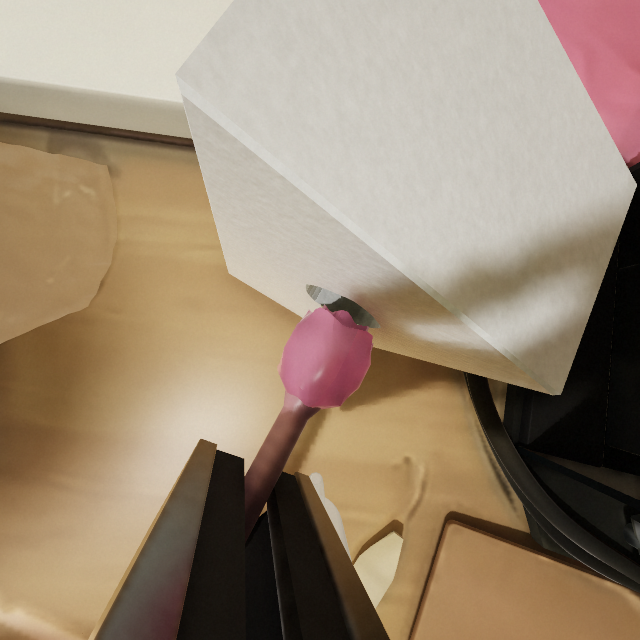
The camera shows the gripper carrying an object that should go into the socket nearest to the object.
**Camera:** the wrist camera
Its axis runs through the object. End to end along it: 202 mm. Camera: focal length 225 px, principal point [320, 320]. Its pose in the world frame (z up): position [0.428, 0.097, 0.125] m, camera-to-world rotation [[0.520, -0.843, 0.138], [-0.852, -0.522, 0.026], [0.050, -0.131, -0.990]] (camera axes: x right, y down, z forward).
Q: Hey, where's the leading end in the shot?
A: [346, 317]
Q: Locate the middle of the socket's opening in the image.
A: [340, 308]
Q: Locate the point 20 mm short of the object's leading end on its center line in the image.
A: [308, 389]
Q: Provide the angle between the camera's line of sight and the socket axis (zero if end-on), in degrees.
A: 77
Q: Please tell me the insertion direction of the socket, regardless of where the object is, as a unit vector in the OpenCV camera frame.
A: [0.48, -0.87, 0.14]
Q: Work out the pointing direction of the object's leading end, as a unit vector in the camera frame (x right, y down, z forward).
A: [0.47, -0.87, 0.13]
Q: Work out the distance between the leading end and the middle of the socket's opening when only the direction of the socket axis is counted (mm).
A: 1
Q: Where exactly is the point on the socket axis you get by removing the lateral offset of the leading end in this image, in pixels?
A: [338, 312]
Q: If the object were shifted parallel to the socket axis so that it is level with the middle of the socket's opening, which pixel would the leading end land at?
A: [348, 312]
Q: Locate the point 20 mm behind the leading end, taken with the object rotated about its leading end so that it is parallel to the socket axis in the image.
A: [307, 389]
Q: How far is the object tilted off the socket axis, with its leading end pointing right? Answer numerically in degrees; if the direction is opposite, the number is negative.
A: 0
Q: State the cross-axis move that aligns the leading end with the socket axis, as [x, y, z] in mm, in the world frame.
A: [-0.1, 2.2, 0.2]
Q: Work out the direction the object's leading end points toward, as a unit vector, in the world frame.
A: [1.00, 0.05, 0.01]
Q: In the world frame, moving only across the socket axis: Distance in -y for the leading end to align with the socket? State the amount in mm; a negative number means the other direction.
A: -2
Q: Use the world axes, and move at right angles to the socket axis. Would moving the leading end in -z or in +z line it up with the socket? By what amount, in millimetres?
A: 0 mm
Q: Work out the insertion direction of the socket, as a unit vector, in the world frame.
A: [1.00, 0.05, 0.00]
